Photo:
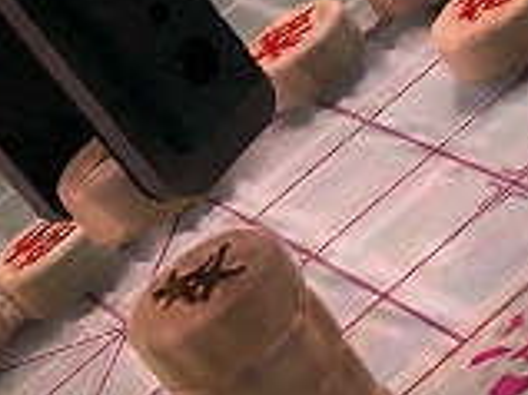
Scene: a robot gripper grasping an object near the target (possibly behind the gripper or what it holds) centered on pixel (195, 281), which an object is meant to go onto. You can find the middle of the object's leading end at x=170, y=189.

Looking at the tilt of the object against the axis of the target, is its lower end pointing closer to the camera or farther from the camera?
Closer

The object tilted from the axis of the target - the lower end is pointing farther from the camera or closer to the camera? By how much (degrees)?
5 degrees closer

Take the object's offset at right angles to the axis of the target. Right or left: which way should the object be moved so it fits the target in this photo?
left

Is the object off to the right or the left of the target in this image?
The right

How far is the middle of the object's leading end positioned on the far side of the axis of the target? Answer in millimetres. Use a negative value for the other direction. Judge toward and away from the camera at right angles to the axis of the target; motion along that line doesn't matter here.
-2.5

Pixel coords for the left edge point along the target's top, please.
x=124, y=336

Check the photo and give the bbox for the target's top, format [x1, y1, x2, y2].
[122, 221, 269, 343]

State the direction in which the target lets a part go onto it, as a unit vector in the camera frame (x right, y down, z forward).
[0.56, 0.74, 0.37]

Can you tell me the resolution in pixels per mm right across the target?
7.2

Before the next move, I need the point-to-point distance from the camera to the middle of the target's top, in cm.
35.7 cm

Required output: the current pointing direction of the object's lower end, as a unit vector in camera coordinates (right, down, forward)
[0.60, 0.75, 0.28]

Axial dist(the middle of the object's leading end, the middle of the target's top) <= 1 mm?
No

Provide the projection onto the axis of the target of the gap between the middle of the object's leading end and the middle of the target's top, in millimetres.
13.9

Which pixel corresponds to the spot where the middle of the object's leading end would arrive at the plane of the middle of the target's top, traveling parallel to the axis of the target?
x=228, y=264
